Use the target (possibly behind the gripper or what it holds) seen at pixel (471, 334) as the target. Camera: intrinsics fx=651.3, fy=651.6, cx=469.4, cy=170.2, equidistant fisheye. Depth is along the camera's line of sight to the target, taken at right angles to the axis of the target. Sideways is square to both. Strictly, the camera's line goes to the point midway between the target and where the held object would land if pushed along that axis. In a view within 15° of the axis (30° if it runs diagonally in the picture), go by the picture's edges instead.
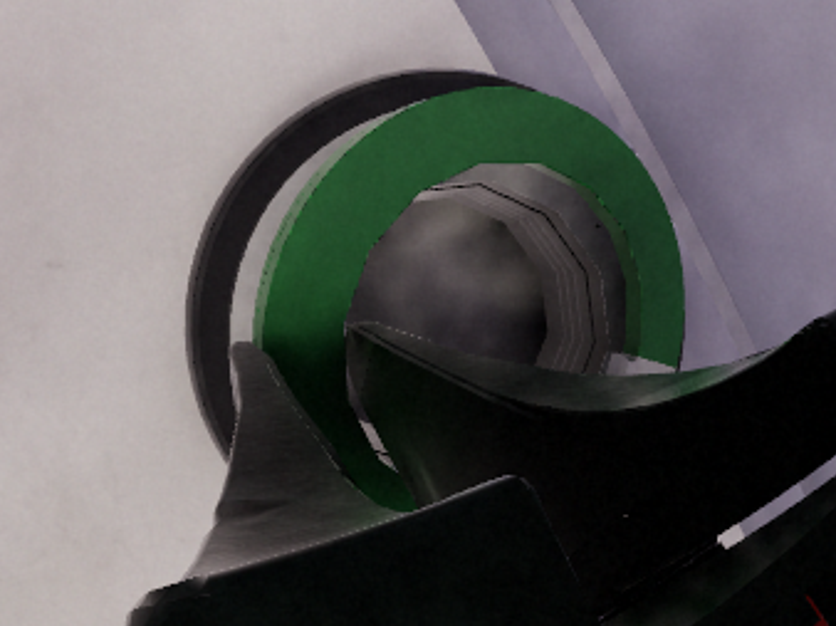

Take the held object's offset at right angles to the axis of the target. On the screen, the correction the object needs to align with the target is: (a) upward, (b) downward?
(b) downward
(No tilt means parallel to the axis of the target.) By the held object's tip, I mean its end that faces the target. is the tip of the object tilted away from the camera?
no
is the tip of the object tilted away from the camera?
no
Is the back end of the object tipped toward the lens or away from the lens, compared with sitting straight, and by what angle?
Away from the lens, 14°
